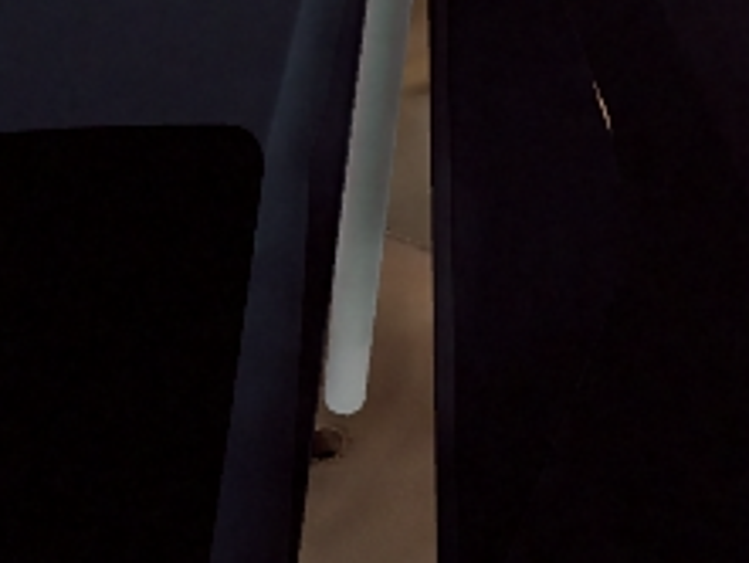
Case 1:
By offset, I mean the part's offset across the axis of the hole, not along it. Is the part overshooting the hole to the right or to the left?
right
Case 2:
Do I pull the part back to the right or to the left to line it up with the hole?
left
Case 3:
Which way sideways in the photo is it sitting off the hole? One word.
right
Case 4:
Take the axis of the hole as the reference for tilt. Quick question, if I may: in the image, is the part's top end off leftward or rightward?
It is off 7° rightward.
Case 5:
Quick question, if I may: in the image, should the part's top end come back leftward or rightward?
It should come back 7° leftward.
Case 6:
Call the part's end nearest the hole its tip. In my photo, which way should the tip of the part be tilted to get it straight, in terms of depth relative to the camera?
Toward the camera
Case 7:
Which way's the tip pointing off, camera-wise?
Away from the camera.
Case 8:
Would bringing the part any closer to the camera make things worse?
No
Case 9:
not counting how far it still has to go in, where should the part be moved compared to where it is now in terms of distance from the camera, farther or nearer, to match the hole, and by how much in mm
nearer, 1.8 mm
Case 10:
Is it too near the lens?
No
